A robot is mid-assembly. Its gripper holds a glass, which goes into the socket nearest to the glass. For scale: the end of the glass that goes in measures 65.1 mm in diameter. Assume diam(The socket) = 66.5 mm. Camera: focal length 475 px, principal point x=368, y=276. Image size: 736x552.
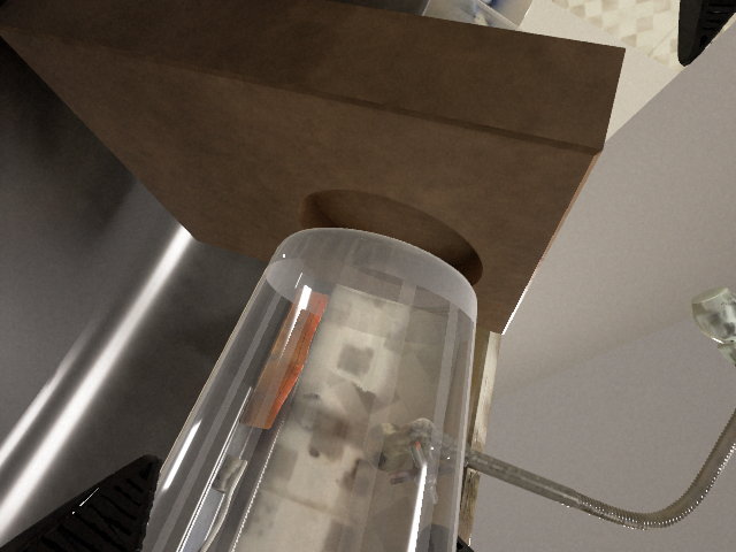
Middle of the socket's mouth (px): x=387, y=247
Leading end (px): x=378, y=273
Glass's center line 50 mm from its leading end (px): x=330, y=435
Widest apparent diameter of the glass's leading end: 196 px
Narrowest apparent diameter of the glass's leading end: 70 px
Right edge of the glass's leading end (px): x=470, y=301
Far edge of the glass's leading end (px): x=367, y=299
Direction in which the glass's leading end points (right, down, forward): [0.27, -0.90, 0.34]
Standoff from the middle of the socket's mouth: 14 mm
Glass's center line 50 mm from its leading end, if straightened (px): x=317, y=430
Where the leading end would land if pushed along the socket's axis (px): x=393, y=234
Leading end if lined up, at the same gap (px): x=373, y=284
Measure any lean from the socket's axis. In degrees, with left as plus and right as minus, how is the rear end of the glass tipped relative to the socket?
-4°
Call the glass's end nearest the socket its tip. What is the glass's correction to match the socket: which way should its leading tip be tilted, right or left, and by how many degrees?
Right, 4 degrees
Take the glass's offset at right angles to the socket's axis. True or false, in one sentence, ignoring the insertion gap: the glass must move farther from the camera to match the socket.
True, it must move farther from the camera.
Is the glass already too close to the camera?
Yes
